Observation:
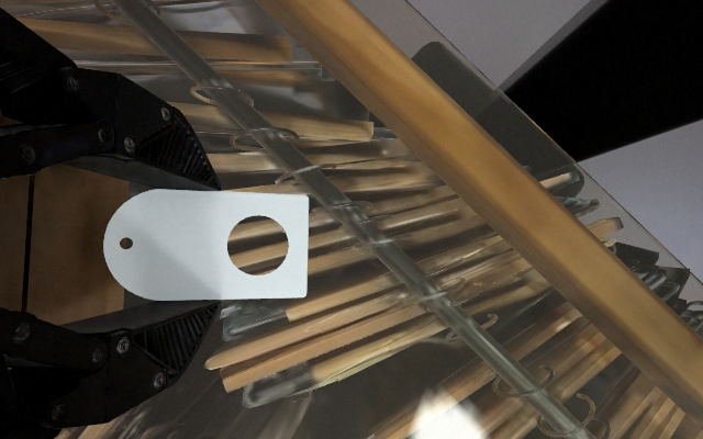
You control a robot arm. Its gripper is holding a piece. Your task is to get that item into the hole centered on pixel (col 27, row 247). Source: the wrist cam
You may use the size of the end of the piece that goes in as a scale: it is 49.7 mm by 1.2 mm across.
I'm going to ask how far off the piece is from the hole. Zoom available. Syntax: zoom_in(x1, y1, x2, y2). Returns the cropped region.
zoom_in(0, 39, 400, 439)
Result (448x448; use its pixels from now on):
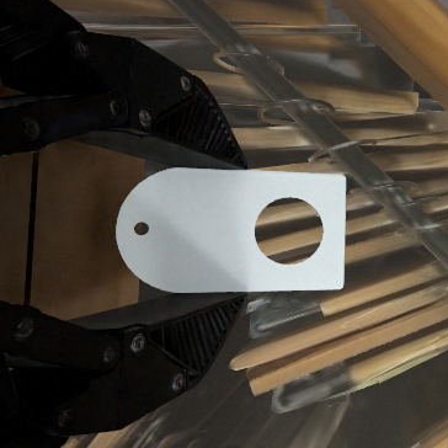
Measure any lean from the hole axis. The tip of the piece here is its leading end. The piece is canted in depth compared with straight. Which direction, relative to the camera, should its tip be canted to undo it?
Away from the camera
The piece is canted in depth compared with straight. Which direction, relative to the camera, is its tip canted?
Toward the camera
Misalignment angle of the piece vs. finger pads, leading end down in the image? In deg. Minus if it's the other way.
-1
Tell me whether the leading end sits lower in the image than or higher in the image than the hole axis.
Higher
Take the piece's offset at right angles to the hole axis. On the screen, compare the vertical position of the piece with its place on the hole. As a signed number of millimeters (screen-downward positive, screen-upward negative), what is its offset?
-2 mm
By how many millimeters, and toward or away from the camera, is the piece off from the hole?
33 mm away from the camera.
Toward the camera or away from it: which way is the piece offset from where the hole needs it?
Away
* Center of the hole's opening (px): (31, 233)
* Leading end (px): (116, 228)
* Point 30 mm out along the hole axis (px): (131, 234)
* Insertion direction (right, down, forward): [-1.00, -0.01, -0.07]
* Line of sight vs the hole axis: 56°
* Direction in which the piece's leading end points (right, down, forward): [-0.96, -0.03, -0.29]
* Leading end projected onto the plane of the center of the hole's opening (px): (92, 228)
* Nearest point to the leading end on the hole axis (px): (60, 233)
